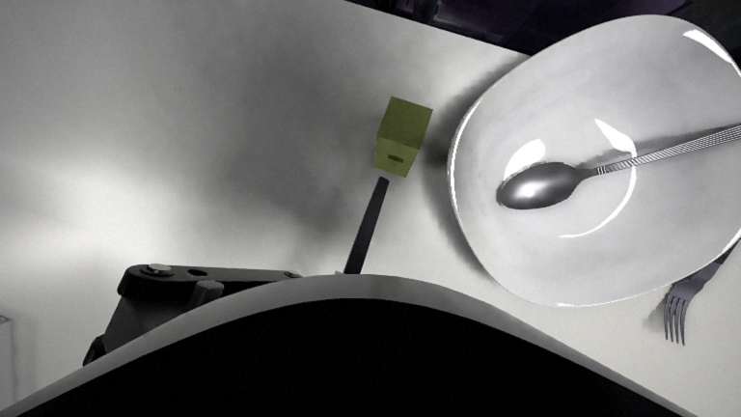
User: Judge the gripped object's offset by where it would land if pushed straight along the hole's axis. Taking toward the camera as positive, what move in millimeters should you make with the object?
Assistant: -5.6 mm

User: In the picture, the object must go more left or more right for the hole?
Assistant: More right

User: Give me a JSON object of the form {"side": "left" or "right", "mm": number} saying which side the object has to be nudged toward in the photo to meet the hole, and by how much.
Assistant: {"side": "right", "mm": 2.8}

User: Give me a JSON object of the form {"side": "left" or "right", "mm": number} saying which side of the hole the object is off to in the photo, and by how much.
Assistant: {"side": "left", "mm": 2.8}

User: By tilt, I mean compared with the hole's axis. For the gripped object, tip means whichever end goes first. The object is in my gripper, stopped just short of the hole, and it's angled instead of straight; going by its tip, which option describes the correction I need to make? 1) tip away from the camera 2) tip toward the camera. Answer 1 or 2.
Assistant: 2

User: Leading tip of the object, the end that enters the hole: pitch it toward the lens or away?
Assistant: Toward the lens

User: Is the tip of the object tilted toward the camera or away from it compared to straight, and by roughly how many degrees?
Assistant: Away from the camera, 5°
